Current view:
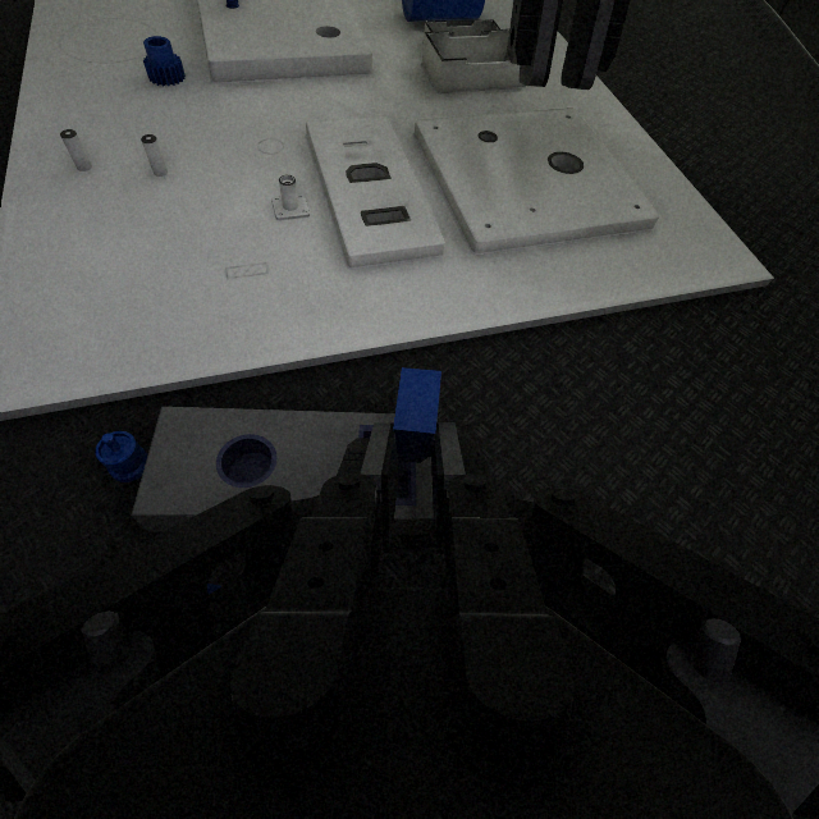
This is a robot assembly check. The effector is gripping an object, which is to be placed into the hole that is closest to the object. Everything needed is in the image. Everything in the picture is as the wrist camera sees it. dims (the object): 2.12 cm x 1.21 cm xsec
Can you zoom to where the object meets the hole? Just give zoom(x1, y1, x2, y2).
zoom(290, 340, 500, 550)
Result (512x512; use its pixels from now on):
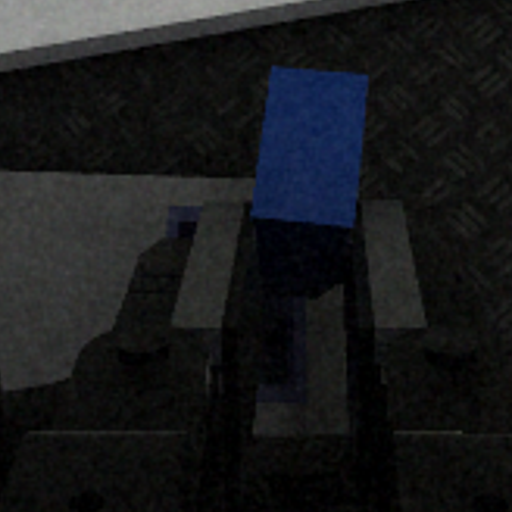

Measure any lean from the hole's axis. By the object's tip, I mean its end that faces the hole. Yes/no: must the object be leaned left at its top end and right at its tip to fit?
no

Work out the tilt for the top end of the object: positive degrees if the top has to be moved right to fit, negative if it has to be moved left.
+5°

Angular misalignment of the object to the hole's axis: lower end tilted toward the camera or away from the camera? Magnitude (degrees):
away, 4°

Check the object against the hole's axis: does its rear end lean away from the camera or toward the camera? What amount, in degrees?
toward, 4°

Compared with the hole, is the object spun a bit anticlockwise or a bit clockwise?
clockwise

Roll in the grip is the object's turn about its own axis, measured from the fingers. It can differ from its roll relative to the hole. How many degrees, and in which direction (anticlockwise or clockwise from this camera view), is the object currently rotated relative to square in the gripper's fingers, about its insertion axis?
6°, clockwise

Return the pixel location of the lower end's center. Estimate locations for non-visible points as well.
(309, 242)

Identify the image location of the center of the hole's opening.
(235, 300)

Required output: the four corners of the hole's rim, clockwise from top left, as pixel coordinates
(179, 221), (292, 224), (294, 385), (173, 382)

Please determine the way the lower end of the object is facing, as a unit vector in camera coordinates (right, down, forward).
[0.01, 0.48, 0.88]

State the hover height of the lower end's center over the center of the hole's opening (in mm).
20 mm

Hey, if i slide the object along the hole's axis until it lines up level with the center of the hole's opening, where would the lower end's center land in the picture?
(296, 304)
